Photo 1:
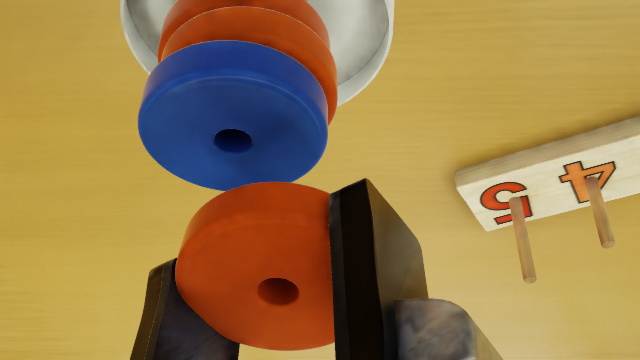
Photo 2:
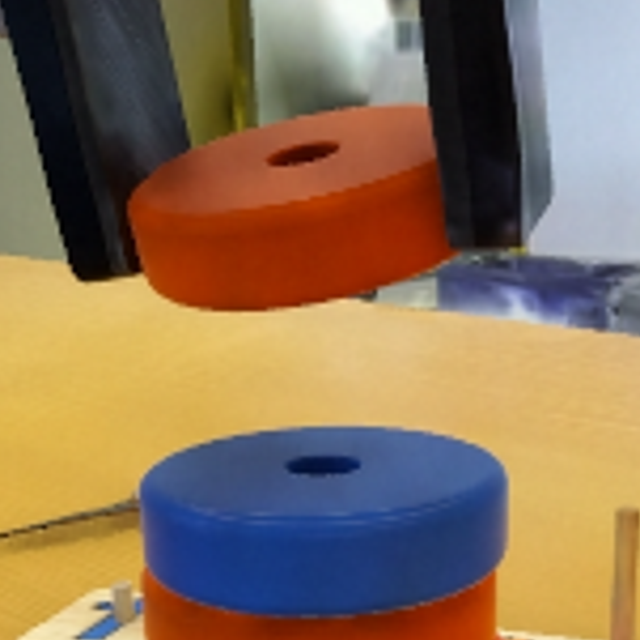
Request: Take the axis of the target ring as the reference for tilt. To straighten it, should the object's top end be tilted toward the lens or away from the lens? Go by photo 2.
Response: Away from the lens, 11 degrees.
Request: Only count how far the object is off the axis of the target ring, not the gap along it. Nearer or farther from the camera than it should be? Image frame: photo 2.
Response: farther
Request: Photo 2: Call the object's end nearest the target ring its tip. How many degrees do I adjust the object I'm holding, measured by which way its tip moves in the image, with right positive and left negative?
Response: -9°
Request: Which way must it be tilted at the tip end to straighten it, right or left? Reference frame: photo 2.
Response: left
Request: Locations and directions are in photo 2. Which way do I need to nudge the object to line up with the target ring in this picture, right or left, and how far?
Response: Left, 0.8 mm
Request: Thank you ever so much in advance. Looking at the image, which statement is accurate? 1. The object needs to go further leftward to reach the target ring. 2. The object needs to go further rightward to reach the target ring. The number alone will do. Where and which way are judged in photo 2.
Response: 1
